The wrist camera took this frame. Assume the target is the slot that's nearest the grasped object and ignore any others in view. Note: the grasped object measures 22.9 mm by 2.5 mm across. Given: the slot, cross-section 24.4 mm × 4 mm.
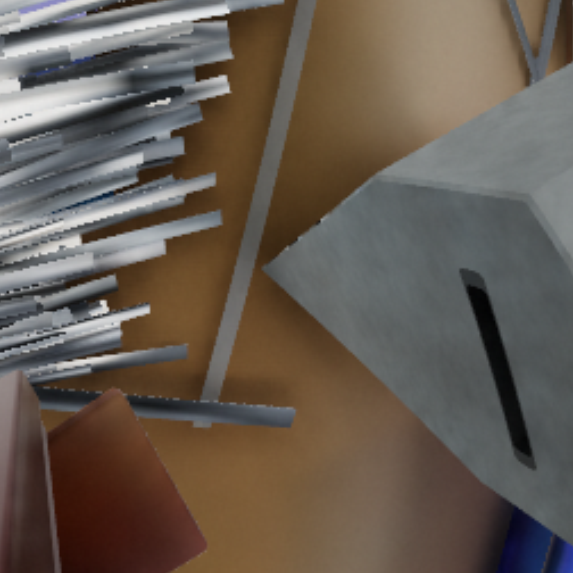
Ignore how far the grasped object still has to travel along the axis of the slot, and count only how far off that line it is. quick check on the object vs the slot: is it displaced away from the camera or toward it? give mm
toward the camera, 8.7 mm
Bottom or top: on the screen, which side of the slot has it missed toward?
top
